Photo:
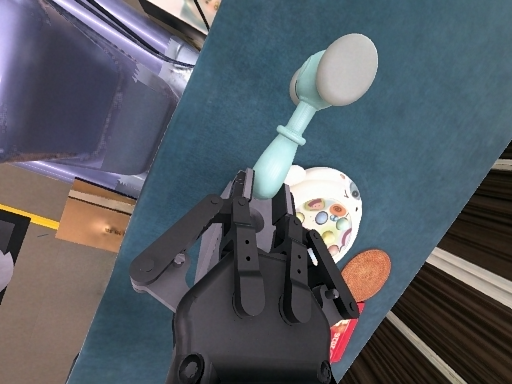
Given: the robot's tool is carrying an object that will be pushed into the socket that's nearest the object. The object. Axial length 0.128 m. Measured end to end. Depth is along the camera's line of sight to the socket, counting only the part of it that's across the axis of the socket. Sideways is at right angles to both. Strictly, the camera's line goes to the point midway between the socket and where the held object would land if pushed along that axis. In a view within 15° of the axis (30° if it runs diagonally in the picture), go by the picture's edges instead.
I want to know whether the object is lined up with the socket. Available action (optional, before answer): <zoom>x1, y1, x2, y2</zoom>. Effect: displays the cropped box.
<zoom>160, 80, 360, 280</zoom>
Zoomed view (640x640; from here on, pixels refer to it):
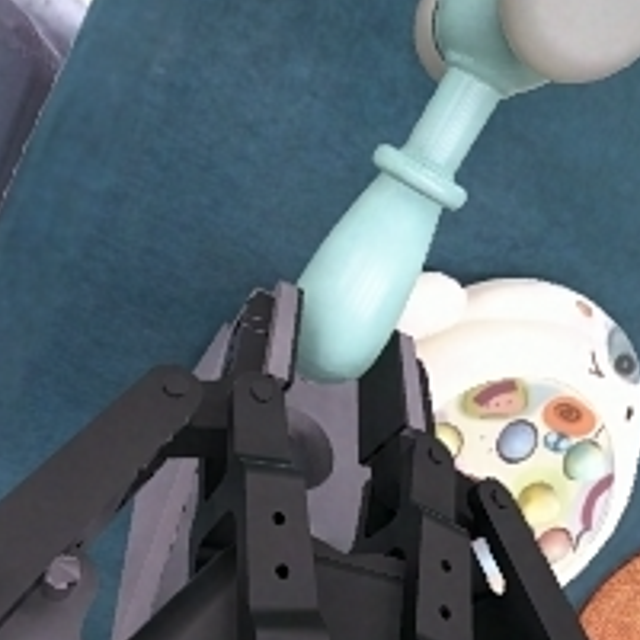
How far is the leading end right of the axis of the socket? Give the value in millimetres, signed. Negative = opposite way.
-12.0
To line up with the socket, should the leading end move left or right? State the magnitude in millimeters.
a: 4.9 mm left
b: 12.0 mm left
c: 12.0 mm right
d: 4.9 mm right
c
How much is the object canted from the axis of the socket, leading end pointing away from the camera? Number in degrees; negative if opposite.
-17
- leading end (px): [305, 375]
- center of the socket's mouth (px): [292, 444]
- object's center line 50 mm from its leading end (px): [389, 232]
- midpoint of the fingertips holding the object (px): [332, 342]
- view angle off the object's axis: 67°
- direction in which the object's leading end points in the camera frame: [-0.47, 0.81, 0.36]
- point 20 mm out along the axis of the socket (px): [320, 415]
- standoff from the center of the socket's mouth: 34.0 mm
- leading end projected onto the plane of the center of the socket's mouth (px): [258, 431]
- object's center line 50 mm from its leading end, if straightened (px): [402, 260]
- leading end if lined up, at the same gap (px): [342, 392]
